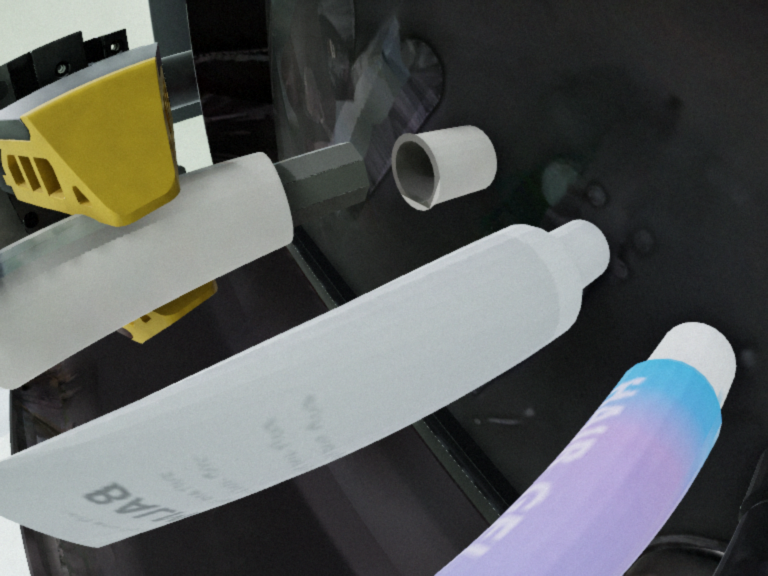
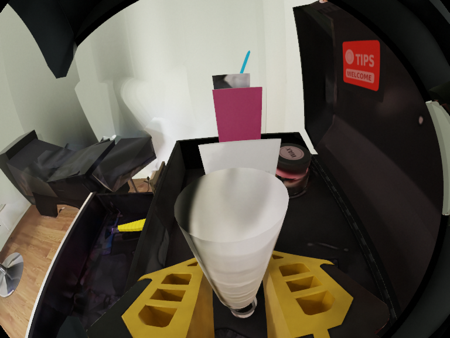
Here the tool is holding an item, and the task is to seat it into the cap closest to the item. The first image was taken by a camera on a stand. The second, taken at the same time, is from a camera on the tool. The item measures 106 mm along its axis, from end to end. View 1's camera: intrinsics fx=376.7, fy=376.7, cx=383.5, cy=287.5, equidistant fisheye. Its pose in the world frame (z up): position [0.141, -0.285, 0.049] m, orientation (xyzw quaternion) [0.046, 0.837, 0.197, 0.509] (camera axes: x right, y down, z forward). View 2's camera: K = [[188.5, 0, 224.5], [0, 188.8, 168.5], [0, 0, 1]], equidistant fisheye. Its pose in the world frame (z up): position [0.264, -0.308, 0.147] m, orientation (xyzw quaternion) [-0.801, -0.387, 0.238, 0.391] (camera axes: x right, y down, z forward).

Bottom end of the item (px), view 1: [352, 171]
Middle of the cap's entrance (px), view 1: [414, 172]
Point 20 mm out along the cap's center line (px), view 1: [354, 189]
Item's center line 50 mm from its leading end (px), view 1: [168, 238]
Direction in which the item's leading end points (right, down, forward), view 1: [0.83, -0.39, 0.39]
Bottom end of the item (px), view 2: [236, 299]
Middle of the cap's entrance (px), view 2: [242, 302]
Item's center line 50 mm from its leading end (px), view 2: [235, 275]
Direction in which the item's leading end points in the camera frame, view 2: [0.06, 0.81, 0.58]
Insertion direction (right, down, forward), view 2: [0.08, 0.81, 0.58]
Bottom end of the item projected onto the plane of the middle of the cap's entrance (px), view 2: [237, 305]
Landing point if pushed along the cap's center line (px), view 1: [410, 156]
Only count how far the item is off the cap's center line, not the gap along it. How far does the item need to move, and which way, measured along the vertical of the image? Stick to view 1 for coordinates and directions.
4.8 mm toward the bottom
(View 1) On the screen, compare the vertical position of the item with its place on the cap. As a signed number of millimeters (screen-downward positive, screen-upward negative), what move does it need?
+4.8 mm
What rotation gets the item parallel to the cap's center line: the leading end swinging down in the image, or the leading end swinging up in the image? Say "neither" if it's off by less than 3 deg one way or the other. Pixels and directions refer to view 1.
neither
